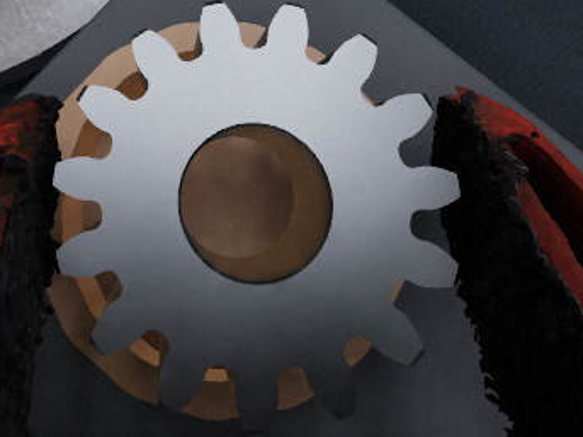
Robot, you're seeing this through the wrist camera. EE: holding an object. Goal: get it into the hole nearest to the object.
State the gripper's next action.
Tilt the object's top 6 degrees left and 6 degrees up in the image, pivoting on its bottom. Move the object 3.5 mm left. Then guide it straight in.
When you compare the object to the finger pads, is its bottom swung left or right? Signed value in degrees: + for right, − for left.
-1
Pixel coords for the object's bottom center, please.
[235, 196]
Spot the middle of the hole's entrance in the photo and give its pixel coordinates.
[214, 203]
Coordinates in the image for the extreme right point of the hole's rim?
[377, 201]
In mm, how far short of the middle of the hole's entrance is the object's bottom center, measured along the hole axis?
Can't tell exactly from nearly end-on: about 6 to 20 mm. A look from the side would help.
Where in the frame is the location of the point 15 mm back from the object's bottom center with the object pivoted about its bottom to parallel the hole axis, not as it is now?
[230, 185]
